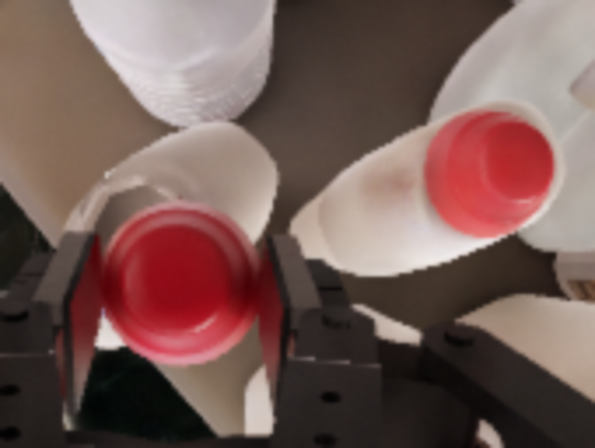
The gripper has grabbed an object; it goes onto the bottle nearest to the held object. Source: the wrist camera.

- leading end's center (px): (180, 283)
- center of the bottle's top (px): (133, 230)
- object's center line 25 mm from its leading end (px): (176, 281)
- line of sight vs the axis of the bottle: 9°
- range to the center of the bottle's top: 19.7 cm
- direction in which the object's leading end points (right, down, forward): [0.01, 0.15, 0.99]
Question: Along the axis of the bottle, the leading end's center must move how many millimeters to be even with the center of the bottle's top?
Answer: Hard to tell from nearly end-on: probably 22 to 43 mm. A look from the side would settle it.
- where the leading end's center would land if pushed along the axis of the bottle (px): (191, 278)
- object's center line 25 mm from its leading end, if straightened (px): (167, 288)
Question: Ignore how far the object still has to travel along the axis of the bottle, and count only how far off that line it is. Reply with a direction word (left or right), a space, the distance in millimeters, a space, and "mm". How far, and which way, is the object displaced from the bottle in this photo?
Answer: right 14.5 mm
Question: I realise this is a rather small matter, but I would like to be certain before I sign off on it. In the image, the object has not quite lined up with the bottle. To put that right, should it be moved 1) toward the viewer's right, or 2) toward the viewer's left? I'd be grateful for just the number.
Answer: 2
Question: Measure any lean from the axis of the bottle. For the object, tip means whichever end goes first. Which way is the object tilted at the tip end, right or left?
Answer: Left
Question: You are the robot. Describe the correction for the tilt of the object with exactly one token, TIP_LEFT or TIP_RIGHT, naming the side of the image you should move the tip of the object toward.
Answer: TIP_RIGHT
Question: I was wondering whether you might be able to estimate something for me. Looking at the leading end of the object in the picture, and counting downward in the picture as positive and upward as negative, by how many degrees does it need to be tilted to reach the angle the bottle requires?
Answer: -3°
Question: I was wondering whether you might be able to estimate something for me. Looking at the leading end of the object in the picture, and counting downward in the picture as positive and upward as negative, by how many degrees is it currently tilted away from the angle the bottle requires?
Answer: +3°
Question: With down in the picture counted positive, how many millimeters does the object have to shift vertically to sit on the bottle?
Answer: -12.0 mm
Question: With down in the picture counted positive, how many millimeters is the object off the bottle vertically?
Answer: 12.0 mm
